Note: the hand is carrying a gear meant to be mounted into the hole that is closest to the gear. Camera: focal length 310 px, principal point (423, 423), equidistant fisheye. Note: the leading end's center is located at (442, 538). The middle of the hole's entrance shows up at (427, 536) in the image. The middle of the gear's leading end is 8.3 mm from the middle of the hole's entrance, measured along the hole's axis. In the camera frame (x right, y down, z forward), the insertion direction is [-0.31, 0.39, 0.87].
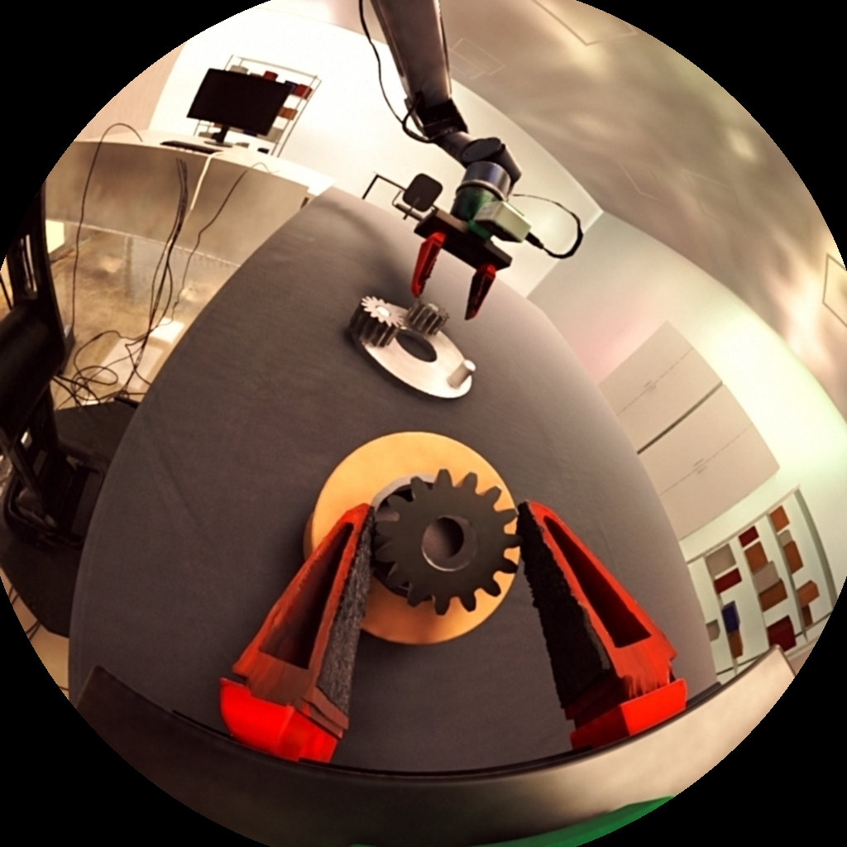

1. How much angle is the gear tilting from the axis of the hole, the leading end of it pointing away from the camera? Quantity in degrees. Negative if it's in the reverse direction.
17
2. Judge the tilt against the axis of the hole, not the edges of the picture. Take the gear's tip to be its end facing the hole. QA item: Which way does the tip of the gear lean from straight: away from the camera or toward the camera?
The tip leans 17° away from the camera.
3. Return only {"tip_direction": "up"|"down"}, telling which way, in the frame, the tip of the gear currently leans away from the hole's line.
{"tip_direction": "up"}
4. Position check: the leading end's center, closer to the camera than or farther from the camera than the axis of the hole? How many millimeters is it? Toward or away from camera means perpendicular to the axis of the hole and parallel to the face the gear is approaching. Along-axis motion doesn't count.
2.8 mm farther
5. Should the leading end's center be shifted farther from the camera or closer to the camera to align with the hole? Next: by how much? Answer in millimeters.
2.8 mm closer
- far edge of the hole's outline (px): (477, 528)
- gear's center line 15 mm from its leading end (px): (446, 540)
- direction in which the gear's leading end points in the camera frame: [-0.02, 0.31, 0.95]
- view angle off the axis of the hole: 19 deg
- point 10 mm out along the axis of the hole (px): (436, 535)
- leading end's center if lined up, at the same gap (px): (434, 535)
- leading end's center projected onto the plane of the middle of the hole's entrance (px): (434, 539)
